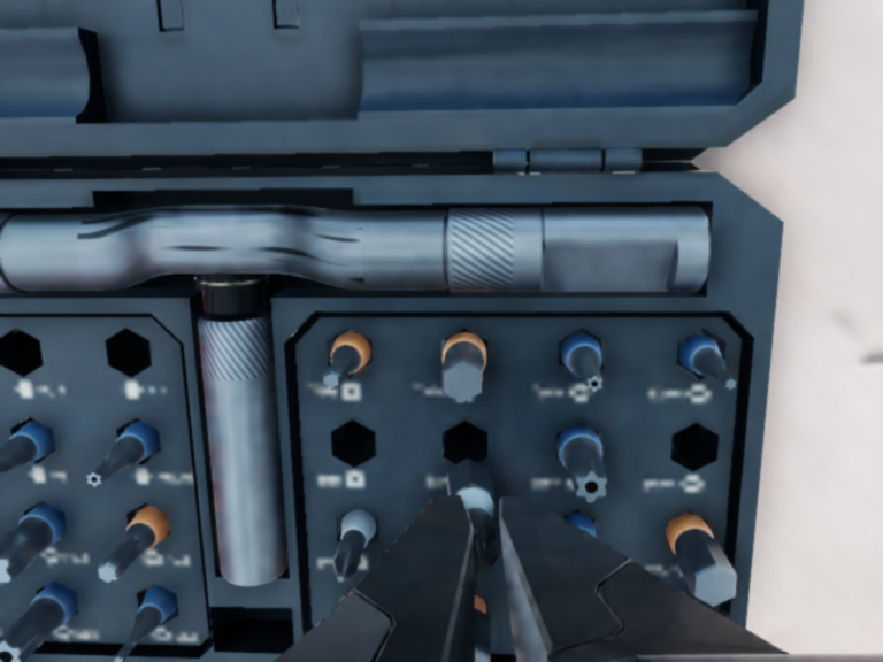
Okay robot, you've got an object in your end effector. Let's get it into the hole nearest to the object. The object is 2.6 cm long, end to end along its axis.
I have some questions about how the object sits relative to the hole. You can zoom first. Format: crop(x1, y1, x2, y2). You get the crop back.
crop(370, 360, 600, 590)
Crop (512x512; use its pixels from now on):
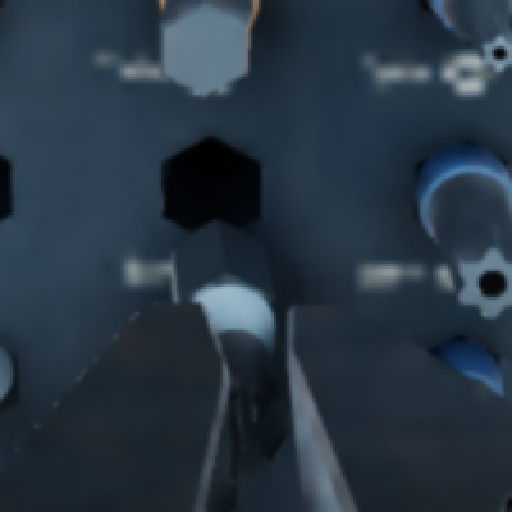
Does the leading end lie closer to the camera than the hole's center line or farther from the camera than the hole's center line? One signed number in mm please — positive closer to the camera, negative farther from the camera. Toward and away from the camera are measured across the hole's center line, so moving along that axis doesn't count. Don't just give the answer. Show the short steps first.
Leading end at (216, 263), hole at (212, 189)
Gap along the axis ≈ 2.8 mm
Pushed straight in, it lands at (217, 246)
Its miss has a component of 56.2 px farther from the camera
Scale that way ≈ 12.98 px/mm
Offset = 56.2 / 12.98 = 4.3 mm
Final answer: -4.3
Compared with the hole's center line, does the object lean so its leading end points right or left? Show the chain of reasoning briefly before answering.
Leading end at (216, 263)
20 mm back along its center line: (242, 410)
If it were straight, that would be at (207, 408)
The difference has a component of 34.9 px right
At about 17.06 px/mm, that's 34.9 / 17.06 = 2.0 mm
Its tail end leans asin(2.0 / 20) = 6° that way, so its leading end points left
Final answer: Left
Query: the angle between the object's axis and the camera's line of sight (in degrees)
26°
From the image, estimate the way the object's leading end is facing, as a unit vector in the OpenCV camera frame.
[-0.04, -0.24, 0.97]
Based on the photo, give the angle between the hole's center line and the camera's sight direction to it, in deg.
22°
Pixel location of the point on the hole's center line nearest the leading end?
(210, 205)
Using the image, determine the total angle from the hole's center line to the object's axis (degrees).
6°
